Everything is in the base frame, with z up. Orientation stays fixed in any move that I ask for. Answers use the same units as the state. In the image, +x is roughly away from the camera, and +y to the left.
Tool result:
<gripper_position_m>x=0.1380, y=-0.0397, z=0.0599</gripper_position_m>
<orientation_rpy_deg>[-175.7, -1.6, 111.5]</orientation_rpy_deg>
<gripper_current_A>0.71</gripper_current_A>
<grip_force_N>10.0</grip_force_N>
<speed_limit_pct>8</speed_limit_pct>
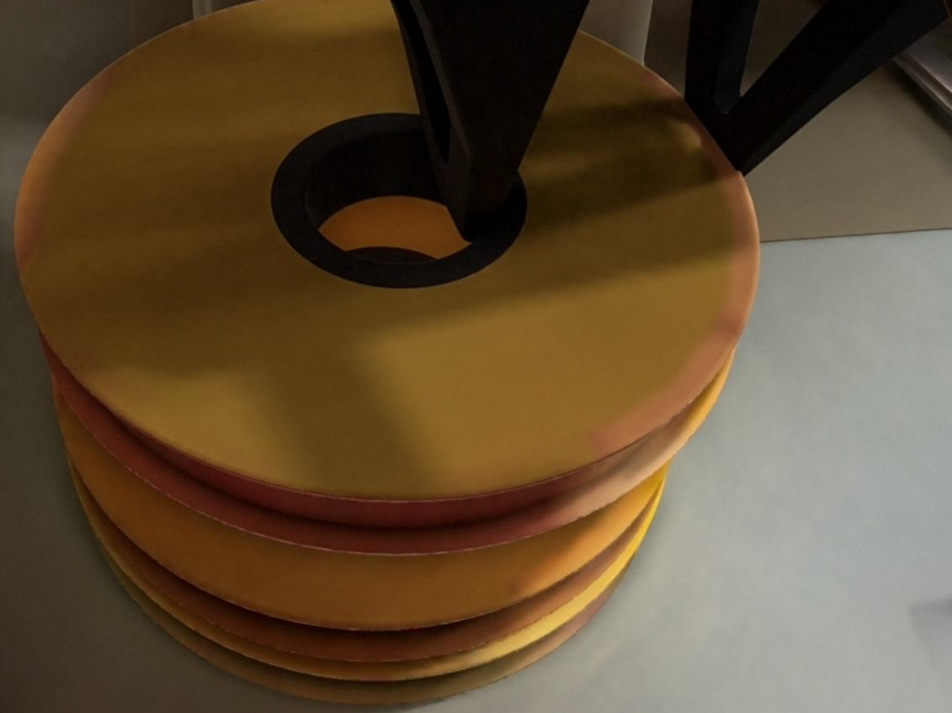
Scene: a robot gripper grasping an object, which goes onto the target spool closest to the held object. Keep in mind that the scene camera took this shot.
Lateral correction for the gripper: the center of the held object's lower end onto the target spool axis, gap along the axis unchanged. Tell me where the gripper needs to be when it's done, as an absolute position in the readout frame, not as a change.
x=0.1385, y=-0.0376, z=0.0599
